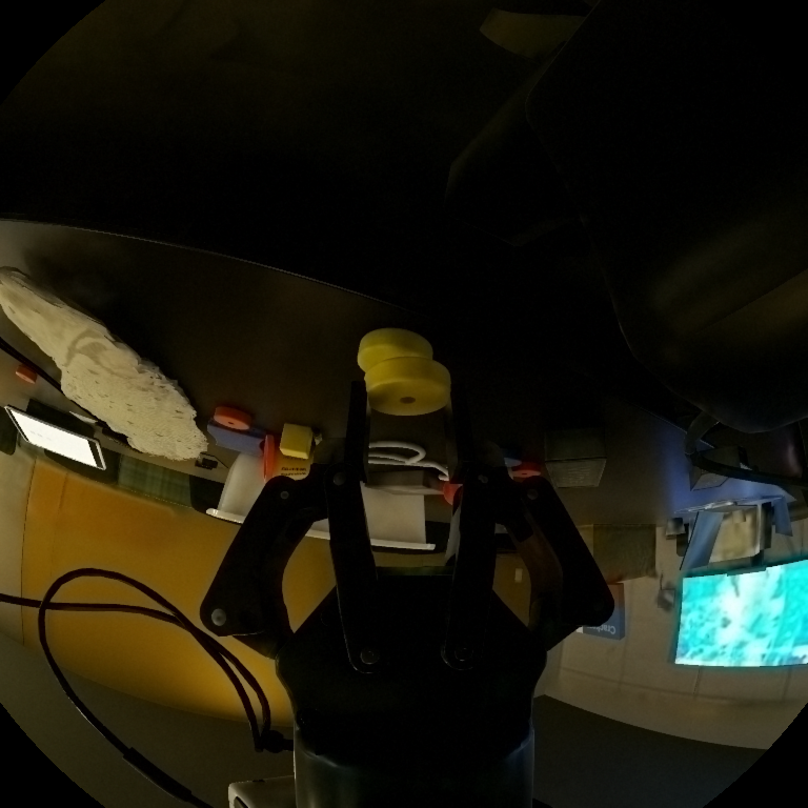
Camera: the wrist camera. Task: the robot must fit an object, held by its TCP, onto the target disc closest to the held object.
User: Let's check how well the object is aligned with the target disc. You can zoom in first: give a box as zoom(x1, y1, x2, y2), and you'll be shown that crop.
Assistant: zoom(340, 230, 570, 460)
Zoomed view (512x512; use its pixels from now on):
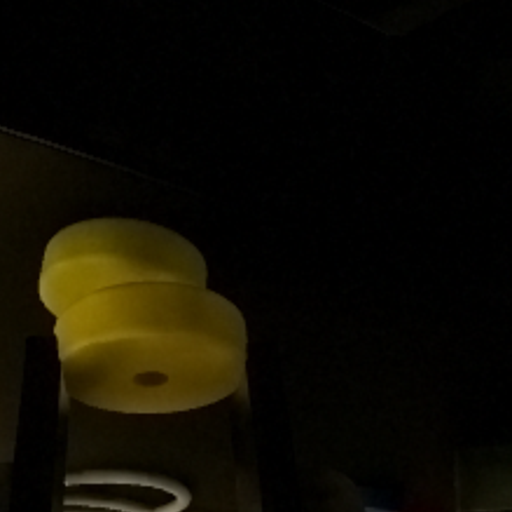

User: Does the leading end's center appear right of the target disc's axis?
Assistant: yes

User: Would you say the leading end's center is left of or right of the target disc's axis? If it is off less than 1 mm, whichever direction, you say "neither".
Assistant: right

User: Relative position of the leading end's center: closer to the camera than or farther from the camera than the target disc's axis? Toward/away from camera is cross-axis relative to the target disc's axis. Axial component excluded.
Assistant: closer

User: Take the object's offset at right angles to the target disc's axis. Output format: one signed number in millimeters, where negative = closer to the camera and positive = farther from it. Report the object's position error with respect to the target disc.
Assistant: -15.9

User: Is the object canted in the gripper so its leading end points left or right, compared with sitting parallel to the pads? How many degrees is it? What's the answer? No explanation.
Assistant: 1 degree left

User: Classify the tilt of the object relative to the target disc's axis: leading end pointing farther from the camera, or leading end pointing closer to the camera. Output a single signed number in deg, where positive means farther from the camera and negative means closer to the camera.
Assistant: 1

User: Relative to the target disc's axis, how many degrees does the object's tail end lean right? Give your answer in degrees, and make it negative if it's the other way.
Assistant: 7

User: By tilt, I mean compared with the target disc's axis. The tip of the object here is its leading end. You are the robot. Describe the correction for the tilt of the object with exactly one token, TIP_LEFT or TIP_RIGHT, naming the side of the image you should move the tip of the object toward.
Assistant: TIP_RIGHT

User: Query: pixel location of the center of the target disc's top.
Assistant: (120, 304)

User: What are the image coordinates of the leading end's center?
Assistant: (150, 327)

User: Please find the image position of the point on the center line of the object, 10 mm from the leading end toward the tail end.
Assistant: (151, 375)

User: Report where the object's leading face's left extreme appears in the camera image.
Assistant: (54, 325)

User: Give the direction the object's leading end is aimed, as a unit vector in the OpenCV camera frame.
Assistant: [-0.02, -0.92, 0.40]

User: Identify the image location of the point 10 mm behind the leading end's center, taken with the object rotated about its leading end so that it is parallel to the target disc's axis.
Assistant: (144, 375)

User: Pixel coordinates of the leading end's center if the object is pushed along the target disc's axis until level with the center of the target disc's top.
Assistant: (156, 270)
